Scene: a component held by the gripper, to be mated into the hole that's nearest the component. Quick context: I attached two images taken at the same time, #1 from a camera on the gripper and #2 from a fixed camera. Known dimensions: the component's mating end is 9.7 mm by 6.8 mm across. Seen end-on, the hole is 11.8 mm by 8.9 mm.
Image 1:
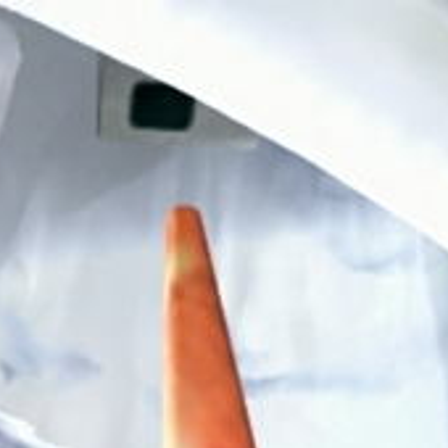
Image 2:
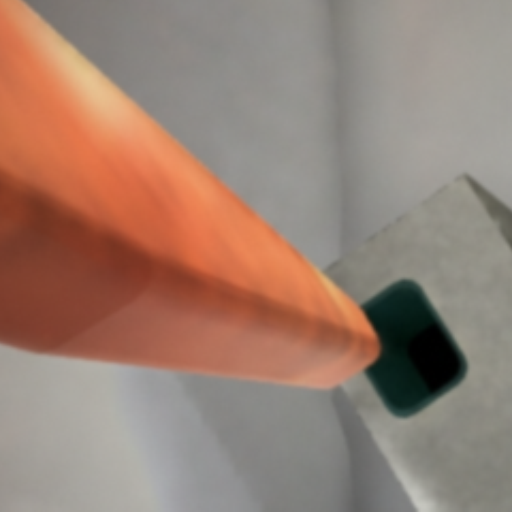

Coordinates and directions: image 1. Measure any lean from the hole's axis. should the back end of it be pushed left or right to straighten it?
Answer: left
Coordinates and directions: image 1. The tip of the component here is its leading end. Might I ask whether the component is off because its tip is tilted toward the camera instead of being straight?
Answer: No
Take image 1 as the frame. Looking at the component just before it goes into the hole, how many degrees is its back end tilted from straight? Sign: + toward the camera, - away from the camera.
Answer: +5°
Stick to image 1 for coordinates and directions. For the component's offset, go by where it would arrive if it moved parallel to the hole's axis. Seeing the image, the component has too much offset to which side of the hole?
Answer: The right
